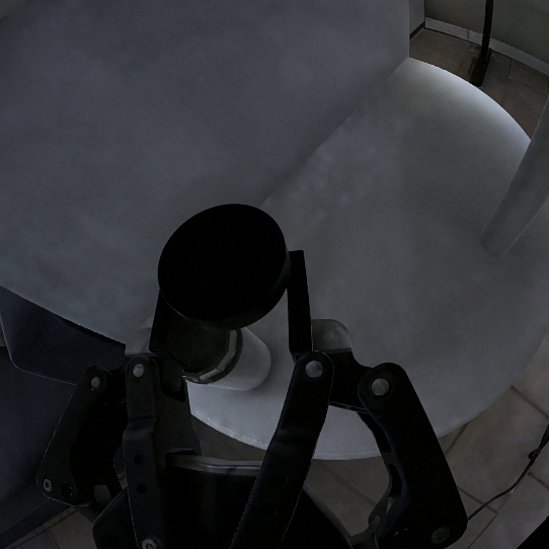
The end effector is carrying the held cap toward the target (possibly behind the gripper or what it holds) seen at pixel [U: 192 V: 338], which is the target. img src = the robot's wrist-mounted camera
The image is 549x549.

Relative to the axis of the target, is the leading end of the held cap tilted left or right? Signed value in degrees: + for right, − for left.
0

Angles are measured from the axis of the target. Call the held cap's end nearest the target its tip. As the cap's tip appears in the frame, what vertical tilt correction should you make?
Tip tilted up

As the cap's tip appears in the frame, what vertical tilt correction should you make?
Tip tilted up

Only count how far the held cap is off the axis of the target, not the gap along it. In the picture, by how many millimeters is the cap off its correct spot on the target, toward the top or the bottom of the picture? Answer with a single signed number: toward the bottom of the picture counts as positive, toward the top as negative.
-14.1 mm

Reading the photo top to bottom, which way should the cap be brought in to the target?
Toward the bottom
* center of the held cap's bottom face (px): (228, 271)
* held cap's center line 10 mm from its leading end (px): (218, 257)
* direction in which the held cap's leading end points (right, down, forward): [0.31, 0.59, 0.75]
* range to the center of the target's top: 14.6 cm
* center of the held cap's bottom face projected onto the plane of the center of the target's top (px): (254, 305)
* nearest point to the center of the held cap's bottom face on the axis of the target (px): (149, 315)
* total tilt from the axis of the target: 5°
